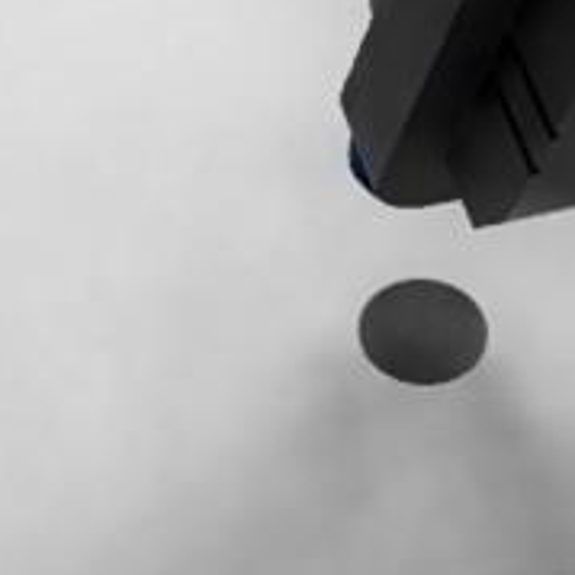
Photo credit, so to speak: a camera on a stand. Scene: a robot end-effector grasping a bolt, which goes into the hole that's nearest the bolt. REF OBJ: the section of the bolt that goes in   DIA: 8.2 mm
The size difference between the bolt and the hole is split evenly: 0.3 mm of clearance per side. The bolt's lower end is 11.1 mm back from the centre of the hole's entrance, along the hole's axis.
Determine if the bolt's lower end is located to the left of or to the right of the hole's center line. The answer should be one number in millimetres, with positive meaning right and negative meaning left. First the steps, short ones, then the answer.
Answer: Bottom at (405, 160), hole at (422, 330)
Gap along the axis ≈ 11.1 mm
Pushed straight in, it lands at (403, 253)
Its miss has a component of 20.7 px left
Scale that way ≈ 13.96 px/mm
Offset = 20.7 / 13.96 = 1.5 mm
Answer: -1.5
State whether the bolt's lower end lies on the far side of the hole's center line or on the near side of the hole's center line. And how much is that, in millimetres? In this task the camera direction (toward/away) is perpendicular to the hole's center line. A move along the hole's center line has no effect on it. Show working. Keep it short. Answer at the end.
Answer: Bottom at (405, 160), hole at (422, 330)
Gap along the axis ≈ 11.1 mm
Pushed straight in, it lands at (403, 253)
Its miss has a component of 76.2 px to the far side
Scale that way ≈ 11.22 px/mm
Offset = 76.2 / 11.22 = 6.8 mm
Answer: Far side, 6.8 mm
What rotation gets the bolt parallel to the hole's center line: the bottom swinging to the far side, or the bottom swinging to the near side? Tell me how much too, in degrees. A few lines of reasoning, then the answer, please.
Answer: Bottom at (405, 160)
10 mm back along its center line: (433, 89)
If it were straight, that would be at (406, 70)
The difference has a component of 15.7 px to the near side
At about 11.24 px/mm, that's 15.7 / 11.24 = 1.4 mm
Its back end leans asin(1.4 / 10) = 8° that way, so its bottom points to the far side
Answer: Near side, 8°
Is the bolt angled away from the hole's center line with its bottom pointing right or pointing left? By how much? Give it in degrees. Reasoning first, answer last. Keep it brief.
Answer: Bottom at (405, 160)
10 mm back along its center line: (433, 89)
If it were straight, that would be at (406, 70)
The difference has a component of 27.5 px right
At about 14.89 px/mm, that's 27.5 / 14.89 = 1.8 mm
Its back end leans asin(1.8 / 10) = 10° that way, so its bottom points left
Answer: Left, 10°
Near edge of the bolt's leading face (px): (402, 211)
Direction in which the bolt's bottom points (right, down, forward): [-0.04, 0.56, 0.82]
